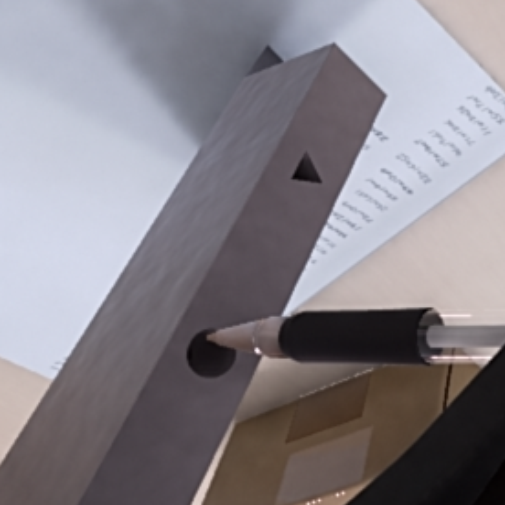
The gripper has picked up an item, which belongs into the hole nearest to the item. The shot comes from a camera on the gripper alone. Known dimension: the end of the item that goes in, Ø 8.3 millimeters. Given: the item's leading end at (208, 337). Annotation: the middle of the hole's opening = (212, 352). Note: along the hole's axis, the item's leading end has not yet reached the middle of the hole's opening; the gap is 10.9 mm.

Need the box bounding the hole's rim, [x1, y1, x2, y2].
[186, 327, 236, 378]

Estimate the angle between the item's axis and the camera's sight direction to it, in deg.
43 degrees

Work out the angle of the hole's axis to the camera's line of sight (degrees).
29 degrees

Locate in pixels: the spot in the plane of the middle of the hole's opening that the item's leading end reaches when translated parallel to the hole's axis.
(180, 338)

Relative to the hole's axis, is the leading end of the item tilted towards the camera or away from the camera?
Towards

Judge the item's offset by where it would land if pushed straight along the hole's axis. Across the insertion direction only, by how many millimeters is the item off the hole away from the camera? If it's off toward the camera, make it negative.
-7.1 mm

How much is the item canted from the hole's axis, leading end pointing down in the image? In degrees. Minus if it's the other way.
-1

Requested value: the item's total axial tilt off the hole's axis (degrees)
14 degrees
